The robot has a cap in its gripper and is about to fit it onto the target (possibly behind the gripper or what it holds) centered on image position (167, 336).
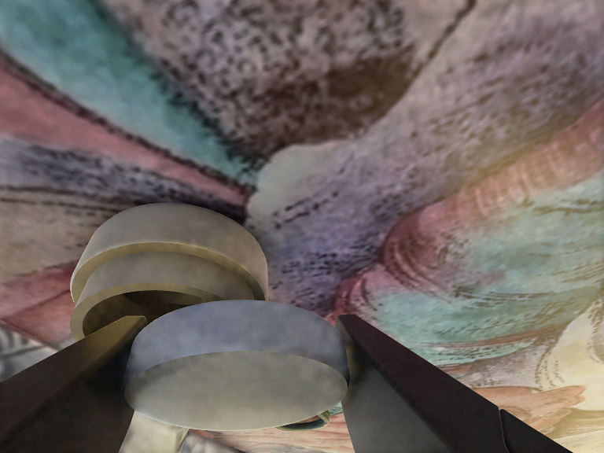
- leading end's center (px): (242, 354)
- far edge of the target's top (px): (167, 376)
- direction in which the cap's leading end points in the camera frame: [-0.07, -0.72, 0.69]
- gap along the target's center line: 4 mm
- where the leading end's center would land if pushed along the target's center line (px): (243, 337)
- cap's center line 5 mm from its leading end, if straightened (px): (241, 380)

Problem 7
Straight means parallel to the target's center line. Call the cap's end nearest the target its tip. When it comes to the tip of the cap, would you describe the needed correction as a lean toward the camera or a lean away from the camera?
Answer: Away

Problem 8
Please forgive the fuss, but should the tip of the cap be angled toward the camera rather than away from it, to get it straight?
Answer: No
